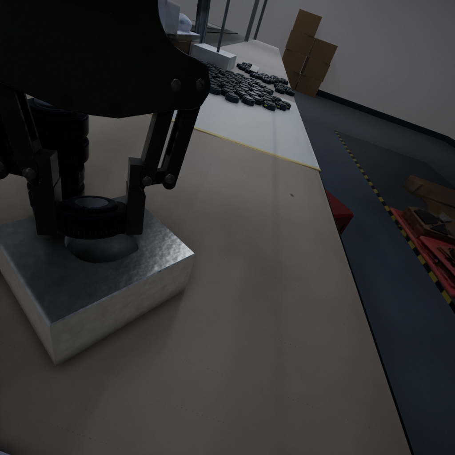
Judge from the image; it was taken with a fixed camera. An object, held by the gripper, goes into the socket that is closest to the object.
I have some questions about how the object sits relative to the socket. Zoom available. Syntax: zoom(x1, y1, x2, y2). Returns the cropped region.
zoom(10, 160, 210, 360)
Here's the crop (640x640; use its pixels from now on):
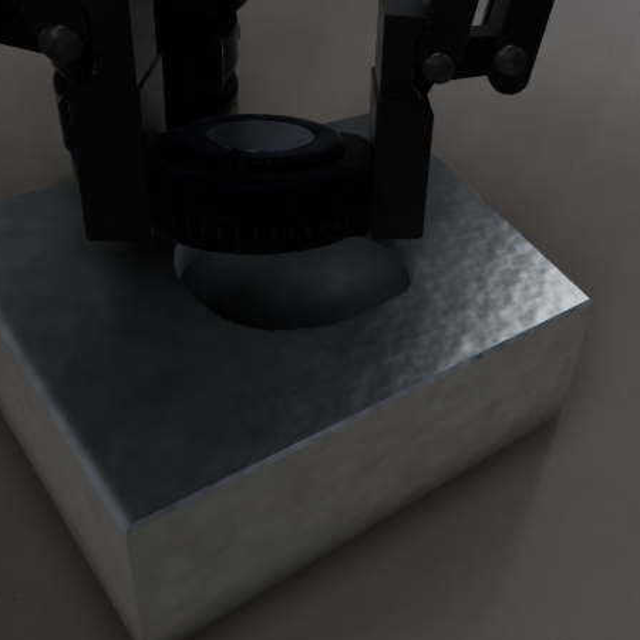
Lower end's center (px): (269, 213)
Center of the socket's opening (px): (301, 252)
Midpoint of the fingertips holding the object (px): (270, 196)
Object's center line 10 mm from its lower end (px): (269, 149)
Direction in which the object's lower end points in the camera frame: [-0.16, 0.92, 0.36]
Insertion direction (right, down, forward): [-0.28, 0.76, 0.58]
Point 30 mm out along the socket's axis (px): (307, 85)
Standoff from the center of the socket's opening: 6.4 mm
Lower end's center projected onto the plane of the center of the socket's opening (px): (269, 246)

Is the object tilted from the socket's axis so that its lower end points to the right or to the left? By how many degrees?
Right, 1 deg

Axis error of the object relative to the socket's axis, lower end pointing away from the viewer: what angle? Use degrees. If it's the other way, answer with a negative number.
-17

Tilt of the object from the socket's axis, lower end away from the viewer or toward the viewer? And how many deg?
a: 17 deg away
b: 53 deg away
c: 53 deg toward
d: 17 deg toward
d
